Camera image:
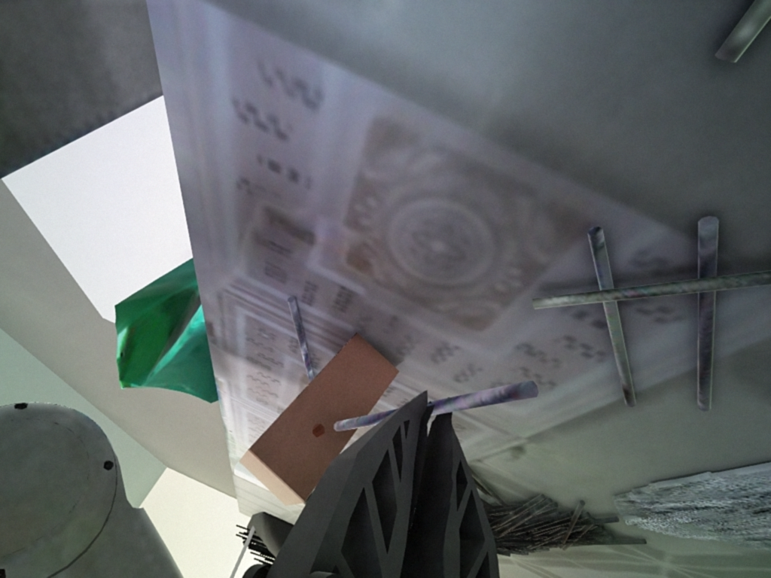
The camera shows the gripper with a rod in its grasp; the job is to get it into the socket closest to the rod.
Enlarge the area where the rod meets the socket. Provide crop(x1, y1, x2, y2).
crop(270, 370, 370, 470)
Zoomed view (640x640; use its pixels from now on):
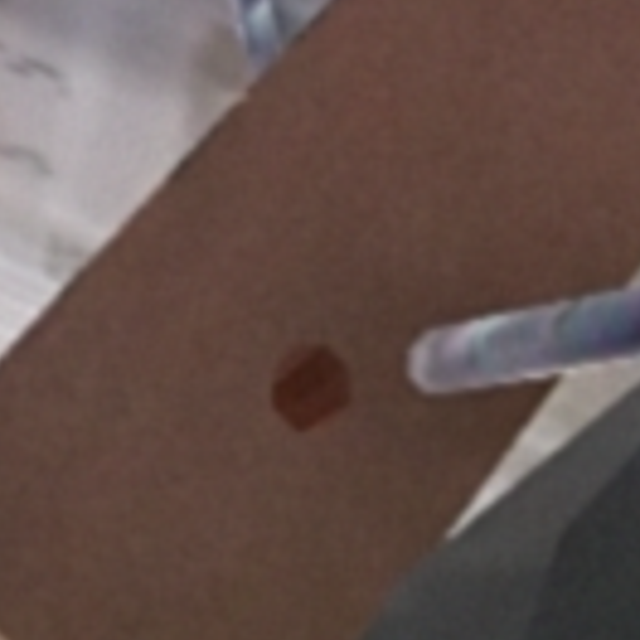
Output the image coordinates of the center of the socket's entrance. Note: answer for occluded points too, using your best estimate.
(311,387)
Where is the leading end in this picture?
(434,362)
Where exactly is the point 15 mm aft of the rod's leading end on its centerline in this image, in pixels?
(532,343)
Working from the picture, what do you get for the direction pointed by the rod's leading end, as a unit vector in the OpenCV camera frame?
[-0.57, 0.37, 0.73]
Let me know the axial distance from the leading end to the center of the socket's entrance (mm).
21
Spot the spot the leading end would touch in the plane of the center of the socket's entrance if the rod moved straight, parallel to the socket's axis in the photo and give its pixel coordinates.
(356,412)
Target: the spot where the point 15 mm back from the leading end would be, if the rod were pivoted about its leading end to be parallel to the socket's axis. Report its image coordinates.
(498,320)
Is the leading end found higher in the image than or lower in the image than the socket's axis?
Lower
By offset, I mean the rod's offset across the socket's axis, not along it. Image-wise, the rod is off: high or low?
Low
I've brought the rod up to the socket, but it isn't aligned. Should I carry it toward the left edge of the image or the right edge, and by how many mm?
The left edge, 4 mm
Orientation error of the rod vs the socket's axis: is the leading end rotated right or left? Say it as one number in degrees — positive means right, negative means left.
-10.6
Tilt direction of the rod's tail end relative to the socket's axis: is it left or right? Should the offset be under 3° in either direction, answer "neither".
Right
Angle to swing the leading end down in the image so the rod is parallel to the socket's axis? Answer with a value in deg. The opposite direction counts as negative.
4.8
